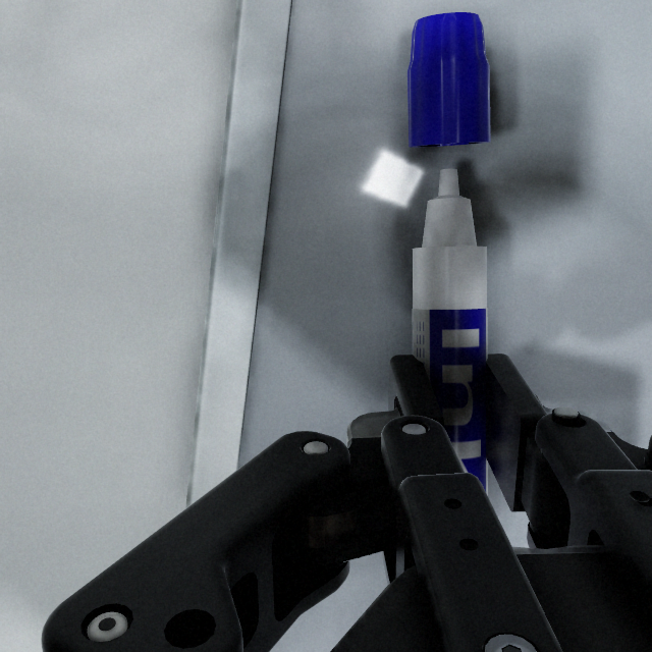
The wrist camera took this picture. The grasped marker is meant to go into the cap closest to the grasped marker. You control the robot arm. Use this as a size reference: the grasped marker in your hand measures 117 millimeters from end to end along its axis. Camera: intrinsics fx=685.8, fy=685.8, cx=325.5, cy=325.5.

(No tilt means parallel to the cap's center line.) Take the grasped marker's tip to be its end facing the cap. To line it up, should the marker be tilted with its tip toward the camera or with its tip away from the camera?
Tilt it 9° with its tip toward the camera.
